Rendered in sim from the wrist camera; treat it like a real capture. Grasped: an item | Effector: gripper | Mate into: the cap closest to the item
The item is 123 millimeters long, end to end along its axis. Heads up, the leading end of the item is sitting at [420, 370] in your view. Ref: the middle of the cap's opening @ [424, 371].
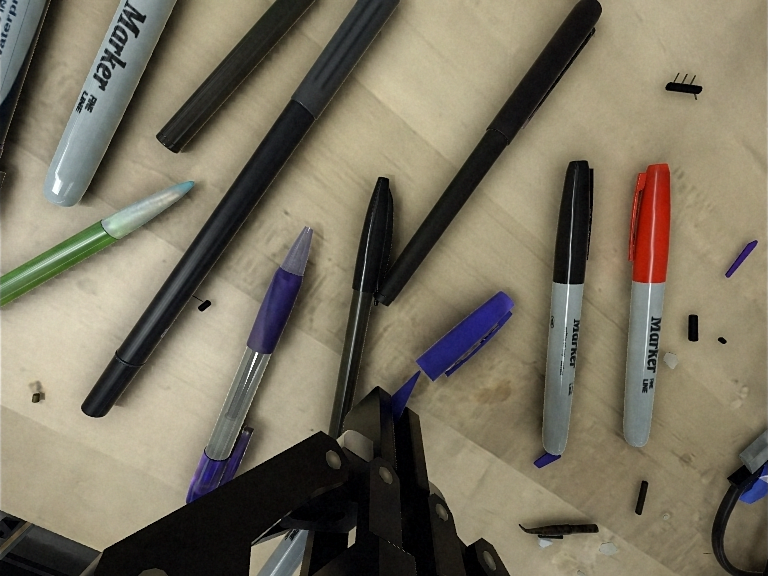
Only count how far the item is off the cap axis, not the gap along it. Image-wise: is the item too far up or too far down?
Too far up

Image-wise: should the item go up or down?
Down

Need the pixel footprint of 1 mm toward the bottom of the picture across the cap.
2.4

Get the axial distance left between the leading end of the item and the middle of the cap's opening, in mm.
1.1 mm

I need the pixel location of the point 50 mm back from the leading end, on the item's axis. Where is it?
[344, 476]

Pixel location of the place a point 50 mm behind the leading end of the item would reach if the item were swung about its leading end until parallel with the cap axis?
[325, 454]

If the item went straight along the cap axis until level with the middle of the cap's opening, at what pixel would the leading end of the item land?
[422, 368]

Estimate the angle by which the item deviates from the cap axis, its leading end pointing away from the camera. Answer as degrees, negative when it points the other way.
1

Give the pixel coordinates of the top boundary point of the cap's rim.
[416, 362]

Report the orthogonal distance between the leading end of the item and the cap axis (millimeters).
9.5 mm
